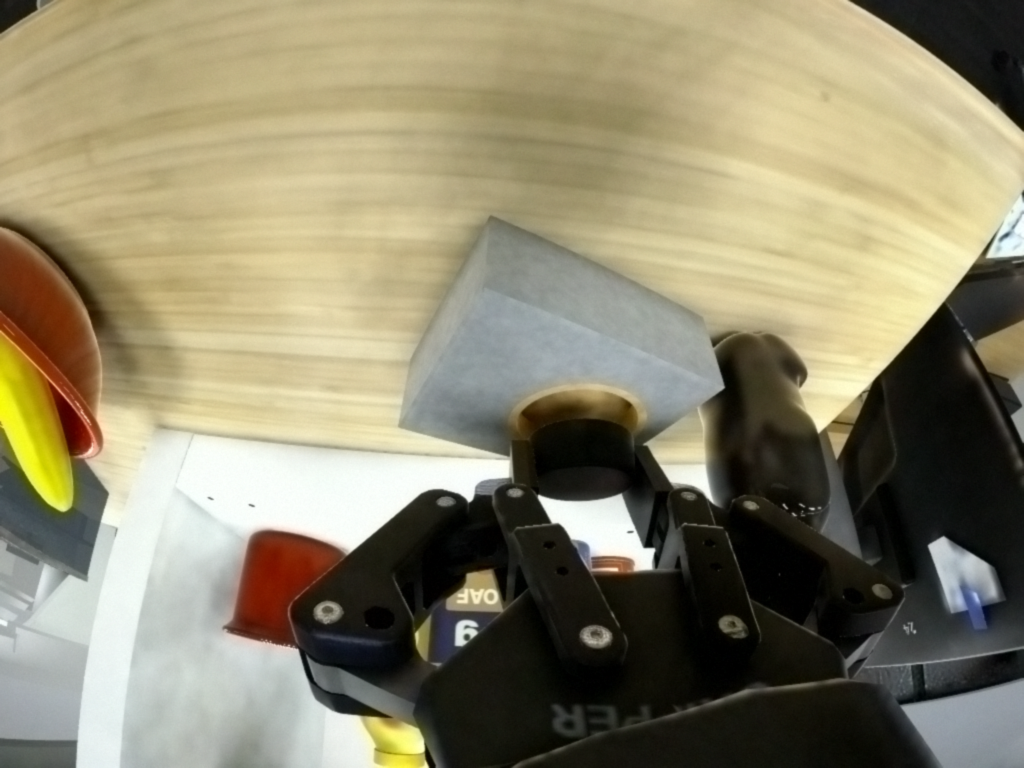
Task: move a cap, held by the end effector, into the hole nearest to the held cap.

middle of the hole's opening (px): [577, 424]
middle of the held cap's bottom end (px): [580, 443]
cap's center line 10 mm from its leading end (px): [581, 468]
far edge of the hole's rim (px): [579, 452]
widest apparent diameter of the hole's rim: 122 px
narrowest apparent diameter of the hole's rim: 63 px
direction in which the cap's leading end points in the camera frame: [0.03, -0.84, 0.54]
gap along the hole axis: 4.1 mm
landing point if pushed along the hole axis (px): [579, 433]
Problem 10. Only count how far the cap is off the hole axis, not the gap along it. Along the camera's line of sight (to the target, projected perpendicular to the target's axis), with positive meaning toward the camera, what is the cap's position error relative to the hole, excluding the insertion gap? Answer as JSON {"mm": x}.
{"mm": -6.3}
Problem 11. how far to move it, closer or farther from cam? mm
closer, 6.3 mm
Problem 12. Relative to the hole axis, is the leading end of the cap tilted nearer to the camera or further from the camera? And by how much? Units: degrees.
3° nearer
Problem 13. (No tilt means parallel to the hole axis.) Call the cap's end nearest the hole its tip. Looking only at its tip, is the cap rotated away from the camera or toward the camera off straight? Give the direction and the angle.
Toward the camera, 3°
